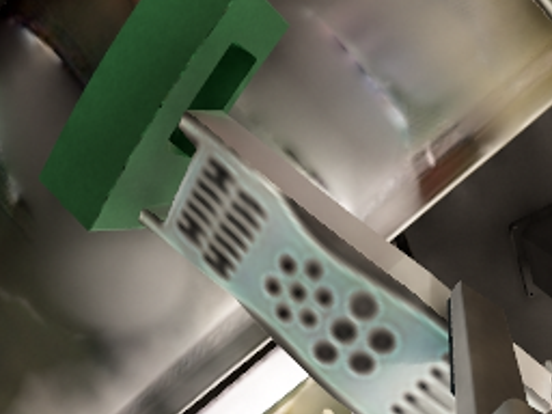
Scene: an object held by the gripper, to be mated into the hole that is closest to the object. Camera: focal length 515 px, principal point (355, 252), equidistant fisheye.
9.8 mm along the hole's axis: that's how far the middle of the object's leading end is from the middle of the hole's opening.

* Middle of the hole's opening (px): (210, 102)
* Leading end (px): (176, 165)
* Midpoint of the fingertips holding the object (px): (422, 367)
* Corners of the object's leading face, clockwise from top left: (183, 110), (222, 108), (172, 210), (134, 222)
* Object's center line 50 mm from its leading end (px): (262, 239)
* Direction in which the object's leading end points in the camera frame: [-0.77, -0.62, 0.13]
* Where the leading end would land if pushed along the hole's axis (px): (161, 152)
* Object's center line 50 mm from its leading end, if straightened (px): (264, 237)

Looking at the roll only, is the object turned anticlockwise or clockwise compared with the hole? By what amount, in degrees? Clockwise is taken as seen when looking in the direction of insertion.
Anticlockwise, 14.5°

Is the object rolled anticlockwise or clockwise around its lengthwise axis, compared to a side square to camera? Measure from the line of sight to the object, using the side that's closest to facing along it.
Anticlockwise

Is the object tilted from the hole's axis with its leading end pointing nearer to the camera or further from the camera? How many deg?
Further, 0.4°

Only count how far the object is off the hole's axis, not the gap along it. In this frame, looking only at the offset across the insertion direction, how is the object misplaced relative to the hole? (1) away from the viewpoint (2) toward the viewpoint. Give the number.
2

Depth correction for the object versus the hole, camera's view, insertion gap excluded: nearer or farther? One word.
farther

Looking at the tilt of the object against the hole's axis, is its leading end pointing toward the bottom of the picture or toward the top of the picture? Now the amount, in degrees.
Up, 1.2°
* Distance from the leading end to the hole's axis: 3.1 cm
